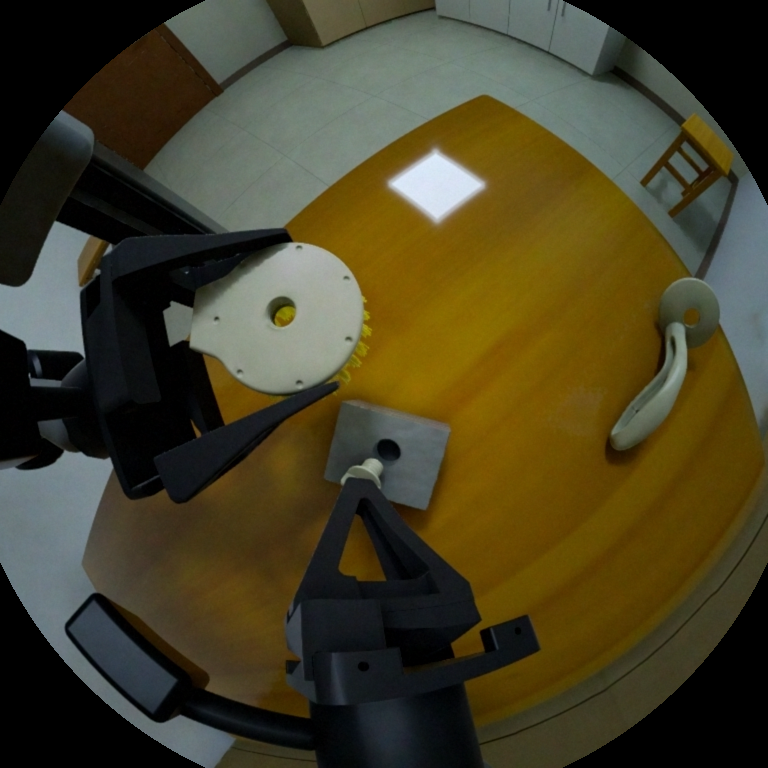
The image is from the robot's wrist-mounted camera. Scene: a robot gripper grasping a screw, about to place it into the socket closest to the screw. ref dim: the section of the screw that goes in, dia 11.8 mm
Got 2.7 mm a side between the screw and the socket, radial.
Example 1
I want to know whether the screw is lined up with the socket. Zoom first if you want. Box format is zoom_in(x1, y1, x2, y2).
zoom_in(320, 400, 420, 500)
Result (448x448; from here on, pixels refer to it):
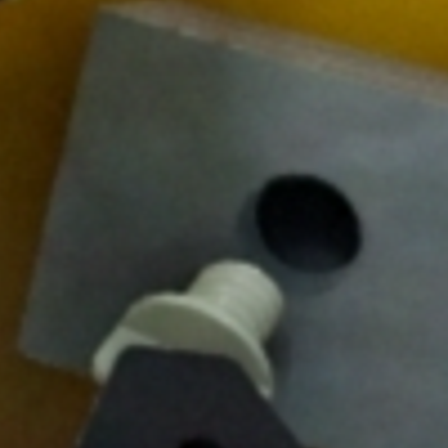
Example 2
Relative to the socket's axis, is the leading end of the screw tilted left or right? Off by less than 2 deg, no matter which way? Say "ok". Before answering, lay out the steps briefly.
Leading end at (244, 293)
10 mm back along its center line: (211, 338)
If it were straight, that would be at (226, 313)
The difference has a component of 17.2 px left
At about 7.96 px/mm, that's 17.2 / 7.96 = 2.2 mm
Its tail end leans asin(2.2 / 10) = 13° that way, so its leading end points right
Answer: right
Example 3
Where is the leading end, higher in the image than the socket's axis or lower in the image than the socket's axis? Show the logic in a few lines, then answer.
Leading end at (244, 293), socket at (297, 236)
Gap along the axis ≈ 6.5 mm
Pushed straight in, it lands at (254, 281)
Its miss has a component of 46.9 px down in the image
Scale that way ≈ 7.25 px/mm
Offset = 46.9 / 7.25 = 6.5 mm
Answer: lower
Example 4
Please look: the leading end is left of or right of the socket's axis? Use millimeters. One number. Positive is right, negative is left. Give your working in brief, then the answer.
Leading end at (244, 293), socket at (297, 236)
Gap along the axis ≈ 6.5 mm
Pushed straight in, it lands at (254, 281)
Its miss has a component of 43.3 px left
Scale that way ≈ 7.39 px/mm
Offset = 43.3 / 7.39 = 5.9 mm
Answer: -5.9
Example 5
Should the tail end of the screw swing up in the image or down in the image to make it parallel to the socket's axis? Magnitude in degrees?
up, 22 deg
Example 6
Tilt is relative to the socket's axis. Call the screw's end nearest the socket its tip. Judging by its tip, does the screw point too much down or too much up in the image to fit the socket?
up
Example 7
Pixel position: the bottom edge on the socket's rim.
(297, 298)
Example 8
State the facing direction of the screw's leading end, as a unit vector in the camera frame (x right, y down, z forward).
[0.38, -0.35, 0.86]
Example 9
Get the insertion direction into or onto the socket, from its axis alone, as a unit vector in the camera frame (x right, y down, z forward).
[0.18, 0.02, 0.98]
